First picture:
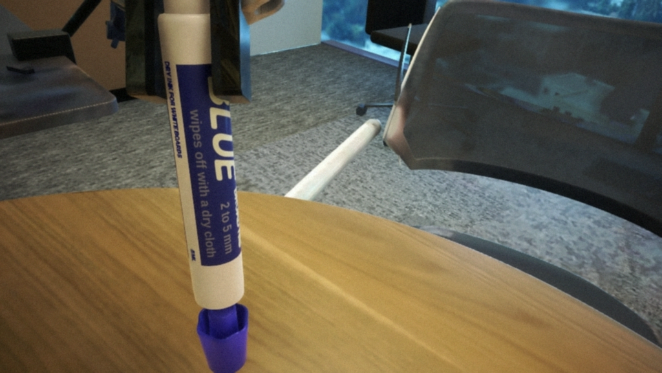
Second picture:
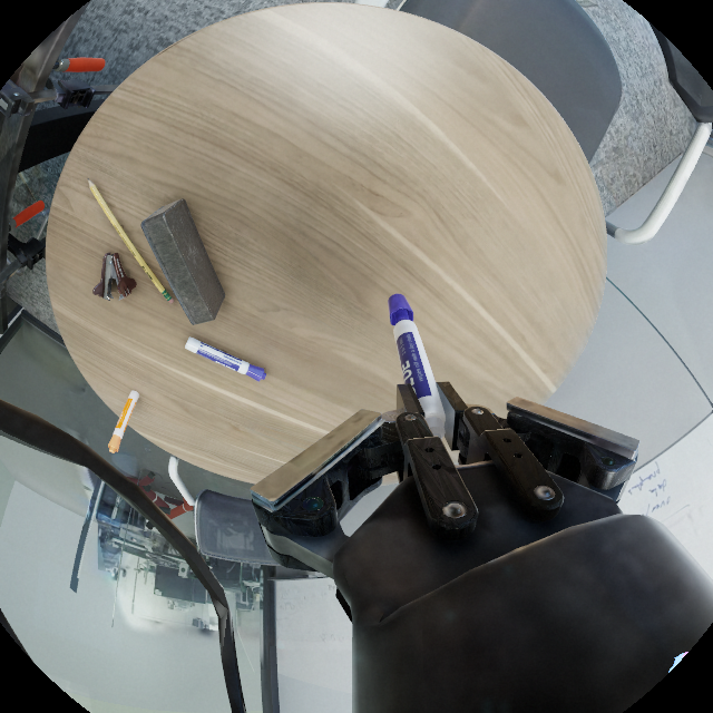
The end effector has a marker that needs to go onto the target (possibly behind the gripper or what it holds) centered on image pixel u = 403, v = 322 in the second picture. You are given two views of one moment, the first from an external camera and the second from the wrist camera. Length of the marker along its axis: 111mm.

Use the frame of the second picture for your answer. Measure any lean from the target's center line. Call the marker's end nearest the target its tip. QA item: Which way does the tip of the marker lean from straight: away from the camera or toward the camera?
The tip leans 9° away from the camera.

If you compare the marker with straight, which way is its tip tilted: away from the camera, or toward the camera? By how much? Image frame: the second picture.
Away from the camera, 9 degrees

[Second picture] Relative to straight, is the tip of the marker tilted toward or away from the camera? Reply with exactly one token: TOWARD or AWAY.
AWAY
